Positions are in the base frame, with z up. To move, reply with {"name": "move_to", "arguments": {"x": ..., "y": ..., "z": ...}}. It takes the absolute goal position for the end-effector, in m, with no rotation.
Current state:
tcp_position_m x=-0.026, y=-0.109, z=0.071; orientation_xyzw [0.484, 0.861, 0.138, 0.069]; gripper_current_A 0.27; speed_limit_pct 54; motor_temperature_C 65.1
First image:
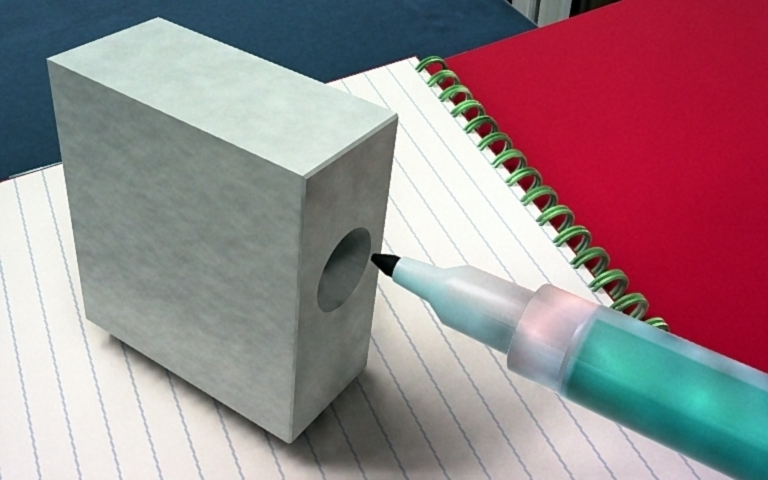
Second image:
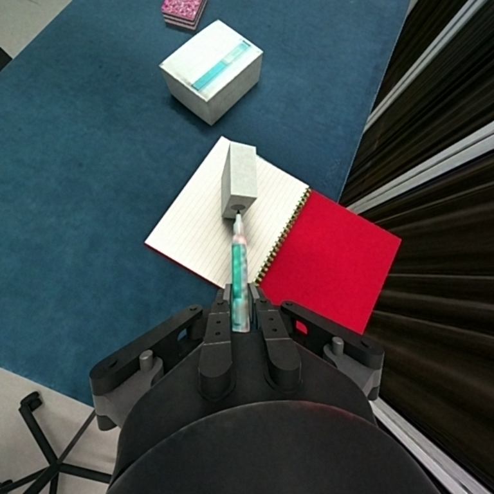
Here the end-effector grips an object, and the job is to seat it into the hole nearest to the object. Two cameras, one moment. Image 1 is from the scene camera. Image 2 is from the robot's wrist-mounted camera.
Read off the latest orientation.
[0.484, 0.861, 0.138, 0.069]
